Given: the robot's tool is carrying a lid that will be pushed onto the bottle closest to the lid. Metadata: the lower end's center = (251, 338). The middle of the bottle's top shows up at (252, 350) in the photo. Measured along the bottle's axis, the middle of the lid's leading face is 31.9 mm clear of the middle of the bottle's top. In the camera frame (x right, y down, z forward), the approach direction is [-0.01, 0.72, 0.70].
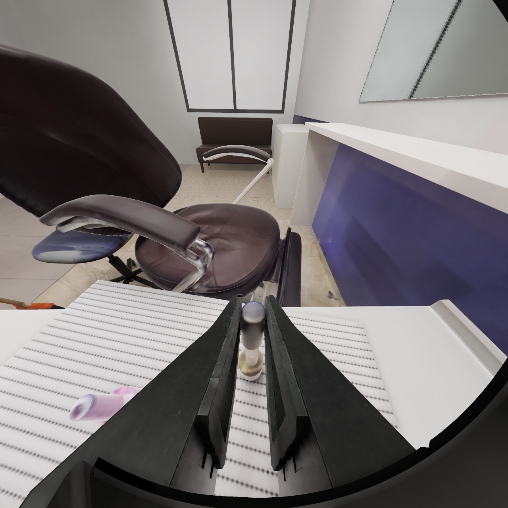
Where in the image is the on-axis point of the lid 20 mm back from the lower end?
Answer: (252, 325)
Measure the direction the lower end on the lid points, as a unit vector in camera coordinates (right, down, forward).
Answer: [-0.03, 0.76, 0.65]
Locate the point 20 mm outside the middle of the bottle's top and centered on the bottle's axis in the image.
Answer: (252, 343)
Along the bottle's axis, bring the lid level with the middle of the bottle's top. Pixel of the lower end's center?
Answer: (251, 350)
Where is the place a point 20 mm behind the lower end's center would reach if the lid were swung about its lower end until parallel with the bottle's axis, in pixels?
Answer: (251, 328)
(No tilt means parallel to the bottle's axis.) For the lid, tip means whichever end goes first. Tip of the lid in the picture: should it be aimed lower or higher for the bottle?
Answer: higher
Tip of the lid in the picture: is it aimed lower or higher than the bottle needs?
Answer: lower
